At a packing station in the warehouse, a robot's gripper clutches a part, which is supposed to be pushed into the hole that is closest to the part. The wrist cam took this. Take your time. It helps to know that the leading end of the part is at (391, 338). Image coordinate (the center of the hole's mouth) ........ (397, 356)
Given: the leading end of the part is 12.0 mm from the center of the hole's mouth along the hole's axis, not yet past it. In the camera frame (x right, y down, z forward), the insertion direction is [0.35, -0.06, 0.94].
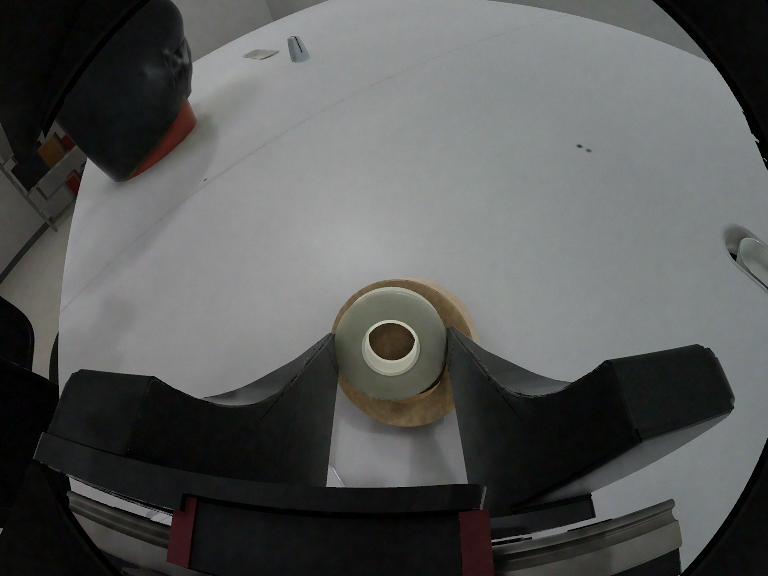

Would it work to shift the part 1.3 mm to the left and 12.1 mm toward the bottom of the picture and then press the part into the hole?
Not yet. Tilt the part's tail end 17° to the left, pivoting on its leading end. Then make that move, and push it straight in.
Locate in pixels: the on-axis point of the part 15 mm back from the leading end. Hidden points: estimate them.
(390, 346)
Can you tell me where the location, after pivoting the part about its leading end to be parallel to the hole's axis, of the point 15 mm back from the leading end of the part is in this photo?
(380, 345)
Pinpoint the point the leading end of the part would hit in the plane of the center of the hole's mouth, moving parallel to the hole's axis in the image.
(399, 333)
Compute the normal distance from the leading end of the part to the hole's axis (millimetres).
12.1 mm
